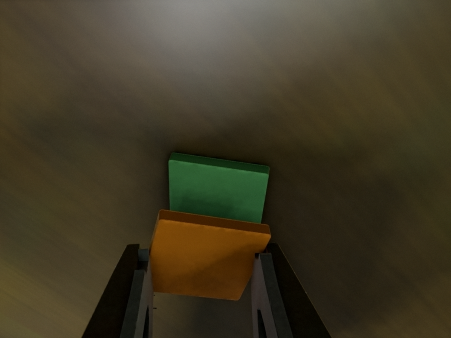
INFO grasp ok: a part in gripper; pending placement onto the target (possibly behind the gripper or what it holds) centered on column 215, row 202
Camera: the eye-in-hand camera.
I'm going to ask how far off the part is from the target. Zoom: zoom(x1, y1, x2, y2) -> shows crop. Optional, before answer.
zoom(90, 88, 340, 338)
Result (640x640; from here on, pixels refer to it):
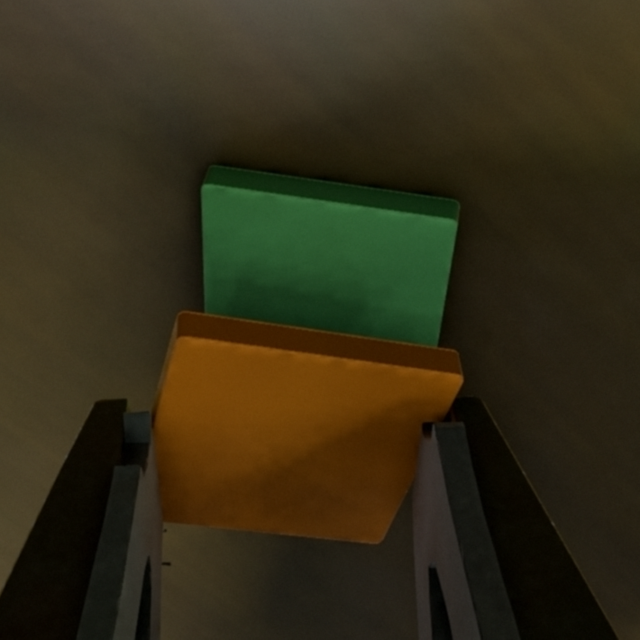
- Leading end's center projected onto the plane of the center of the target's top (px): (318, 292)
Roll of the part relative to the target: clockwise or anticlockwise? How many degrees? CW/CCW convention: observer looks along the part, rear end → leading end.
Clockwise, 13°
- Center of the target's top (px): (322, 294)
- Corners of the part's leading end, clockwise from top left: (178, 308), (460, 349), (377, 516), (129, 490)
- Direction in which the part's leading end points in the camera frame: [-0.08, -0.64, 0.76]
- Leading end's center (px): (287, 422)
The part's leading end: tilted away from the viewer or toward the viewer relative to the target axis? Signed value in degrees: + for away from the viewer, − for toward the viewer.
4
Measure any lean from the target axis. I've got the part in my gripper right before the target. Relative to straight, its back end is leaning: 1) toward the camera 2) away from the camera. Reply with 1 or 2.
1
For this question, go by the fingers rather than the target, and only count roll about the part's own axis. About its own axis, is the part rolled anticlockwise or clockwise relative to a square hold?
Clockwise
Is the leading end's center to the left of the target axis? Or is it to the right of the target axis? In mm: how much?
Left, 0.4 mm
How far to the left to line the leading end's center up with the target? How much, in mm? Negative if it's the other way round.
-0.4
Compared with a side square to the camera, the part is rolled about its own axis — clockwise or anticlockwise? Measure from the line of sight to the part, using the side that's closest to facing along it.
Clockwise
